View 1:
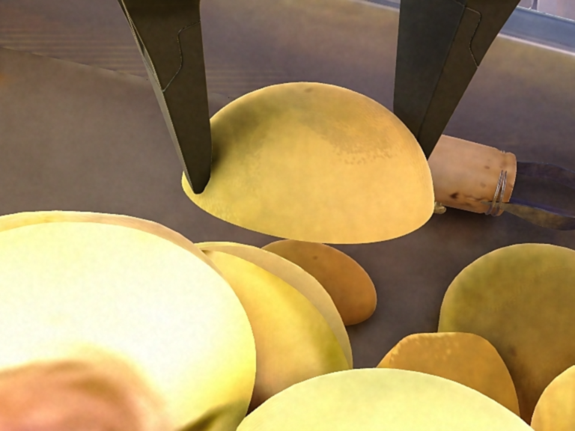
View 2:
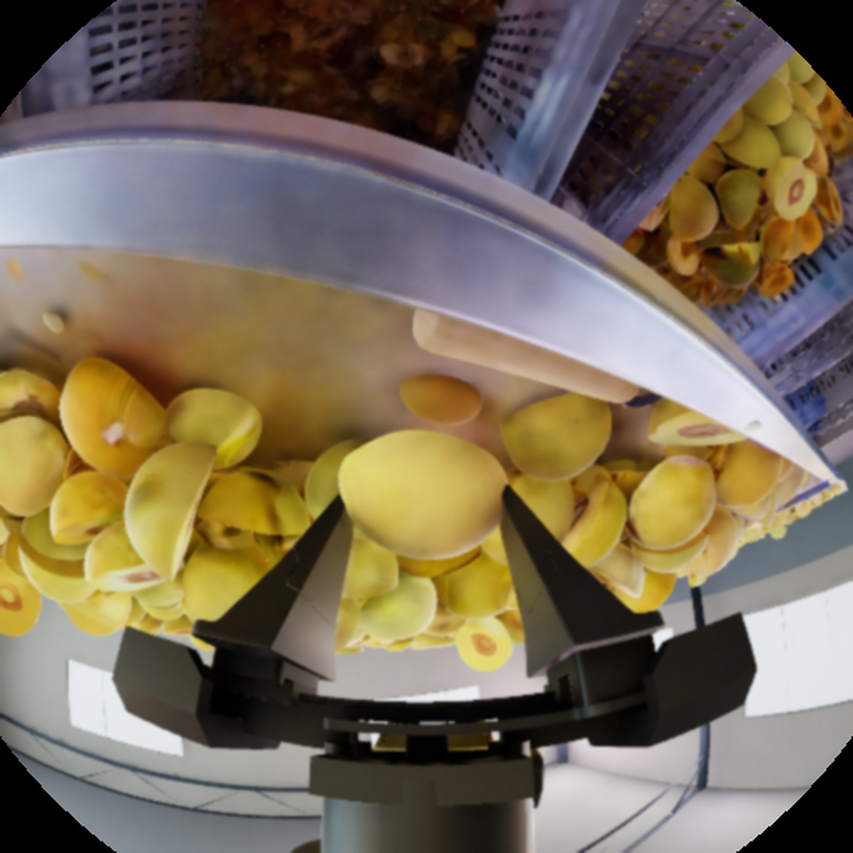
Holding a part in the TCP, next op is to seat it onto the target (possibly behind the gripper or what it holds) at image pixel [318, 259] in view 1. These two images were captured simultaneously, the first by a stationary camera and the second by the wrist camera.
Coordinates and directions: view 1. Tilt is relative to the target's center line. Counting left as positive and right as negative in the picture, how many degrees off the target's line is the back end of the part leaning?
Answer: 8°
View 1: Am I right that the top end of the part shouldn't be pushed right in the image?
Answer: No
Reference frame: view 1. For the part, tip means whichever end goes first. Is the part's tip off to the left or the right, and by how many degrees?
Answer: The right, 8°
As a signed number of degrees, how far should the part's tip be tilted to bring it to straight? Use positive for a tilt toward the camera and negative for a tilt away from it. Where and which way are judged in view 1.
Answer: -16°
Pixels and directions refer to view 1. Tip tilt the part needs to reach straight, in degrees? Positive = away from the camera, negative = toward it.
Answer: +16°
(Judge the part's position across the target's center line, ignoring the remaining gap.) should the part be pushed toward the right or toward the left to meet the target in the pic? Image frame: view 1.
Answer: toward the right
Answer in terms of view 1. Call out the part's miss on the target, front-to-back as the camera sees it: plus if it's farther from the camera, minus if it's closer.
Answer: -4.5 mm
